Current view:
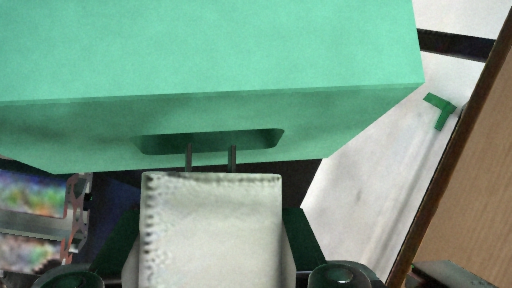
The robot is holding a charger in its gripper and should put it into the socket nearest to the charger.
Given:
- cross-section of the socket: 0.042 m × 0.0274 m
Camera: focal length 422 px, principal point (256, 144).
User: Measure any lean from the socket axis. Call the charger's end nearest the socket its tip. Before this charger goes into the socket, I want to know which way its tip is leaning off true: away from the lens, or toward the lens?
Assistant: Toward the lens

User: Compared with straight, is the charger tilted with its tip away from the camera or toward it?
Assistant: It's tilted with its tip toward the camera.

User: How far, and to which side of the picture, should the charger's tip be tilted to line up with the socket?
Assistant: 4° to the left
